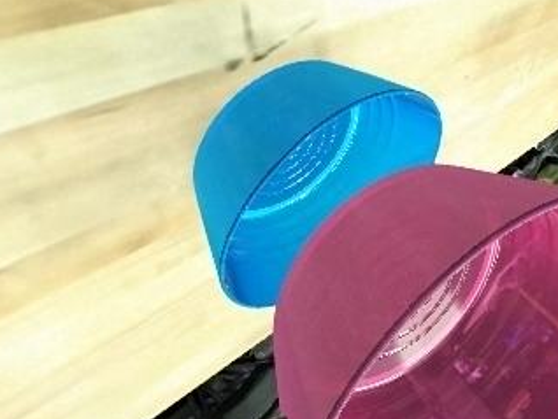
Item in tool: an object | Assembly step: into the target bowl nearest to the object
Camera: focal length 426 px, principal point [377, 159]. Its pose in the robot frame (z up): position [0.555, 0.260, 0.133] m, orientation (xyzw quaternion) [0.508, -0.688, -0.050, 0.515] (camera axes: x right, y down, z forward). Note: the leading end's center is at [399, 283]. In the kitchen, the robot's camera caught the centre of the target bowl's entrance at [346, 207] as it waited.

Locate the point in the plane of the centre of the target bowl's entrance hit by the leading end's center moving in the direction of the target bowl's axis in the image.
[325, 204]
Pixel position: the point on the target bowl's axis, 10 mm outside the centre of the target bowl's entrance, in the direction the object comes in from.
[361, 223]
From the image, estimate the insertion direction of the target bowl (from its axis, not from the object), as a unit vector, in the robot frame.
[0.00, 0.00, -1.00]
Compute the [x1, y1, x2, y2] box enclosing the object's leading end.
[272, 162, 495, 391]
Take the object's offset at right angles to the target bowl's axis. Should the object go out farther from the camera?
Yes
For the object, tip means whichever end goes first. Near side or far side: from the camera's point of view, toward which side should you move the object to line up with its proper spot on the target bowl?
Far side
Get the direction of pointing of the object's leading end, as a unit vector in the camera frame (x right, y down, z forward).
[-0.53, -0.38, 0.76]
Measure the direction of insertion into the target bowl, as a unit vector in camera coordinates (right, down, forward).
[-0.66, -0.59, 0.46]
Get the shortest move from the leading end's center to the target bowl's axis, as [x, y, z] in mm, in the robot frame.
[-12.5, -10.7, 0.0]
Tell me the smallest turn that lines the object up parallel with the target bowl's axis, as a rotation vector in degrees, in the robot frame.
[8, -21, 0]
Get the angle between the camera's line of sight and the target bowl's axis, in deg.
63.9°
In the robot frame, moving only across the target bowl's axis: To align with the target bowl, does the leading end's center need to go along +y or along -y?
-y
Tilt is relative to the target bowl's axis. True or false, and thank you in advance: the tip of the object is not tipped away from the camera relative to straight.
False
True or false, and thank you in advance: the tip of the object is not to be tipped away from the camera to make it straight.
True
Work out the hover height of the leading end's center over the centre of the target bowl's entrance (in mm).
43.9 mm
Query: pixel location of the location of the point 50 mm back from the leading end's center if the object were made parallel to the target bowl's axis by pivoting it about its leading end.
[512, 403]
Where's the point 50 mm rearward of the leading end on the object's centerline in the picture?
[506, 395]
